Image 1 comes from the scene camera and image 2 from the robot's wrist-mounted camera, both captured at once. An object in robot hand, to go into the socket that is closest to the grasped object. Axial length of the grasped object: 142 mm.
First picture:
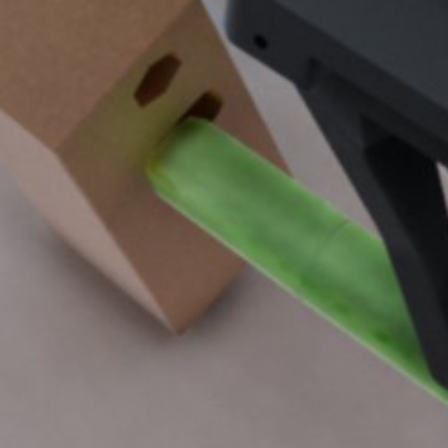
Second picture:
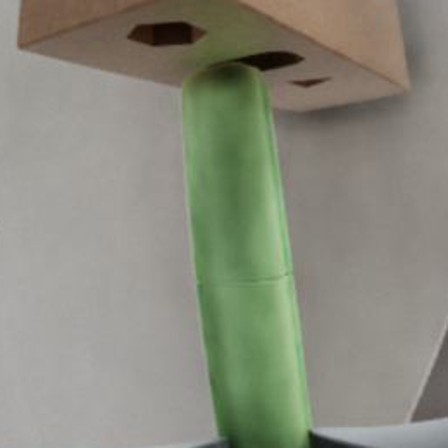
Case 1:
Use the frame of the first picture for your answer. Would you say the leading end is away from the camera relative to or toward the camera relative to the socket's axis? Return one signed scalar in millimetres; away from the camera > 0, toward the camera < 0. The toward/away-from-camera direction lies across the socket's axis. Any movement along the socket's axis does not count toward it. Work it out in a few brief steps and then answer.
The first picture: leading end at (167, 146), socket at (187, 130)
The second picture: leading end at (221, 70), socket at (253, 64)
Let g be the gap along the axis, d the offset away from the first picture's camera, and s the offset downward in the first picture
s ≈ 4.5 mm
In the first picture it looks -1.0 mm out along the axis: 0.92 g + 0.39 d = -1.0
In the second picture it looks -6.0 mm across the axis (right is positive): 0.61 d - 0.79 s = -6.0
Solving: g = 0.6 mm, d = -4.0 mm
Answer: -4.0

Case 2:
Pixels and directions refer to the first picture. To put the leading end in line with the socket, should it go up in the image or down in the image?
up

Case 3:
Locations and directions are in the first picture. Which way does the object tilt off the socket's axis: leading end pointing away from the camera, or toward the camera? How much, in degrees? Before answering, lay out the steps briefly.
Leading end at (167, 146)
50 mm back along its center line: (382, 299)
If it were straight, that would be at (374, 313)
The difference has a component of 2.0 px toward the camera
At about 1.86 px/mm, that's 2.0 / 1.86 = 1.1 mm
Its rear end leans asin(1.1 / 50) = 1° that way, so its leading end points away from the camera
Answer: away, 1°

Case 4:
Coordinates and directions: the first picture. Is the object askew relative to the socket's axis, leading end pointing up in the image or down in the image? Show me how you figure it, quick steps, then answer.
Leading end at (167, 146)
50 mm back along its center line: (382, 299)
If it were straight, that would be at (374, 313)
The difference has a component of 15.7 px up in the image
At about 5.77 px/mm, that's 15.7 / 5.77 = 2.7 mm
Its rear end leans asin(2.7 / 50) = 3° that way, so its leading end points down in the image
Answer: down
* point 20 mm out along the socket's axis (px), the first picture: (268, 195)
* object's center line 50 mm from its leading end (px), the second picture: (251, 345)
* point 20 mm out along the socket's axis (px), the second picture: (263, 173)
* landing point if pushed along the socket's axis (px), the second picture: (221, 66)
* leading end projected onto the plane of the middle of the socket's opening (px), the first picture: (164, 144)

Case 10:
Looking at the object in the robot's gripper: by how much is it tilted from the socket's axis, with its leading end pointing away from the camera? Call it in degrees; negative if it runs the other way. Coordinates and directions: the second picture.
3

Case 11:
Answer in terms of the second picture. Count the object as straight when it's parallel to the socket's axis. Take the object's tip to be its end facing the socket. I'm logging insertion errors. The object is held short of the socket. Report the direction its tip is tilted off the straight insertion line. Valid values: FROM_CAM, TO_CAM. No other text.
FROM_CAM
